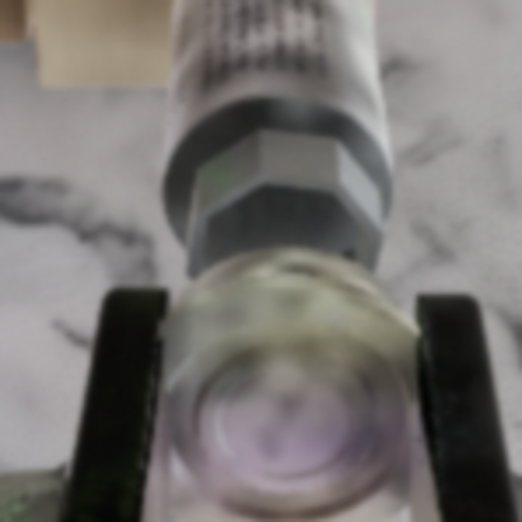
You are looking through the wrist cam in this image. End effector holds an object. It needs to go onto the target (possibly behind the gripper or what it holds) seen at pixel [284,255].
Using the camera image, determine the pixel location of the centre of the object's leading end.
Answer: (286, 354)
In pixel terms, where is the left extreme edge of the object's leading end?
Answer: (157, 358)
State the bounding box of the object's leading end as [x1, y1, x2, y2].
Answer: [157, 245, 414, 454]
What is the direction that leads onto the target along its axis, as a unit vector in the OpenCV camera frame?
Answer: [-0.03, -0.61, 0.79]
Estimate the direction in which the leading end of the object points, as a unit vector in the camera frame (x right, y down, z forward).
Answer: [-0.01, -0.56, 0.83]
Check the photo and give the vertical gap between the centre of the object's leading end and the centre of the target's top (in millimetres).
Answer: 15
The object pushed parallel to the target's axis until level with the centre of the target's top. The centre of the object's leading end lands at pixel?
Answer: (283, 273)
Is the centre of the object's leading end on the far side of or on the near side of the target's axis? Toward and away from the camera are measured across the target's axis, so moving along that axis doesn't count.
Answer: far side
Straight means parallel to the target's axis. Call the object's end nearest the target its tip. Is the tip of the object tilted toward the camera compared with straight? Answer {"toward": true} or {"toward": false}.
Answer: {"toward": false}
